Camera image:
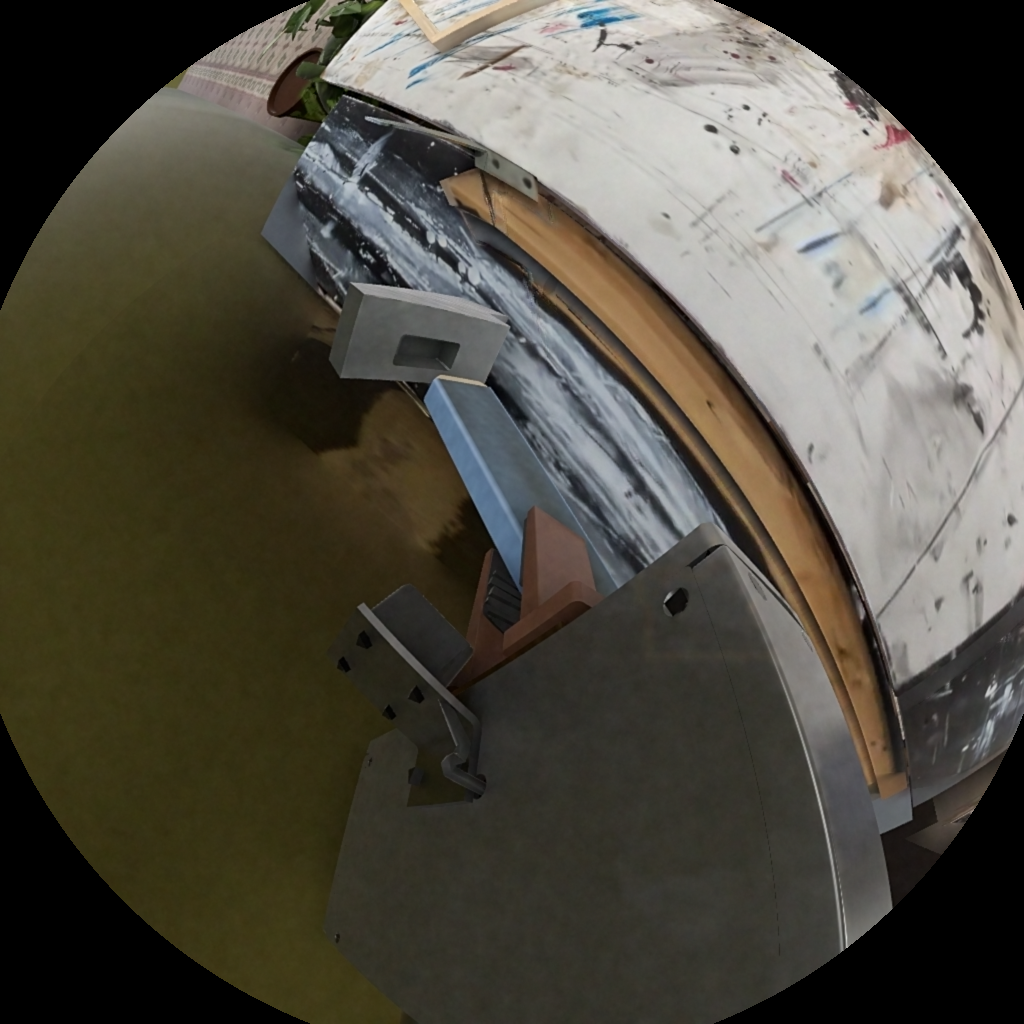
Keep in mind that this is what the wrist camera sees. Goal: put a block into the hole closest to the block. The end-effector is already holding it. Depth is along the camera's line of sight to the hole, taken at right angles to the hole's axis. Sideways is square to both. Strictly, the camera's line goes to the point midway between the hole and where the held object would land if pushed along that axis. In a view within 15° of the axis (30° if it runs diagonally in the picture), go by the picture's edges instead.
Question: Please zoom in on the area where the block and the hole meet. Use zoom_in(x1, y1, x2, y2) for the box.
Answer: zoom_in(330, 290, 650, 610)
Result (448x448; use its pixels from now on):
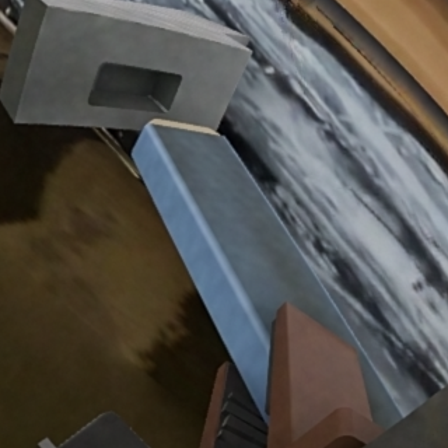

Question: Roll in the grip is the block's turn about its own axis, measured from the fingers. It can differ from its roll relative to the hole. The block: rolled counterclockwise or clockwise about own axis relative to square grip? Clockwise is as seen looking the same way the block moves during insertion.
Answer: counterclockwise

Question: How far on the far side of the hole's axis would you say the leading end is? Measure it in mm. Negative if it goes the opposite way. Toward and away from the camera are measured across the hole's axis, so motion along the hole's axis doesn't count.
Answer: +17

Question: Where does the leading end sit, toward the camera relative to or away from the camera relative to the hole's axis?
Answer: away

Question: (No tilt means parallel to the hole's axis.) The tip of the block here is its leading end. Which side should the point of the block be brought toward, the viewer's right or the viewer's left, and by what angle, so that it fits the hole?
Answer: The viewer's left, 11°

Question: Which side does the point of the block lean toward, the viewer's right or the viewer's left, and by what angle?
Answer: The viewer's right, 11°

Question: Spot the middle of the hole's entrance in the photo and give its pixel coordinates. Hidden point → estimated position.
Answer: [136, 88]

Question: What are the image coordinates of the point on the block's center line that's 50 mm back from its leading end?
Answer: [226, 225]

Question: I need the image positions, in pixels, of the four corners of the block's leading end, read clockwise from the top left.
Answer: [149, 117], [215, 129], [198, 157], [133, 149]

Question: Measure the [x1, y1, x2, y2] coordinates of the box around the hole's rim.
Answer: [86, 61, 184, 113]

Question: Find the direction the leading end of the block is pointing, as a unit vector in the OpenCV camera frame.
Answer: [-0.44, -0.79, 0.43]

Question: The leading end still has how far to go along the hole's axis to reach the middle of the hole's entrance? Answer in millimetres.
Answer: 20 mm

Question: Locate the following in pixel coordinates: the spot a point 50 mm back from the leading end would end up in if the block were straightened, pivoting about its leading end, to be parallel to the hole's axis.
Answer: [247, 208]

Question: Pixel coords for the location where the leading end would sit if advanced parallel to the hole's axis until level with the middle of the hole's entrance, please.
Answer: [152, 116]
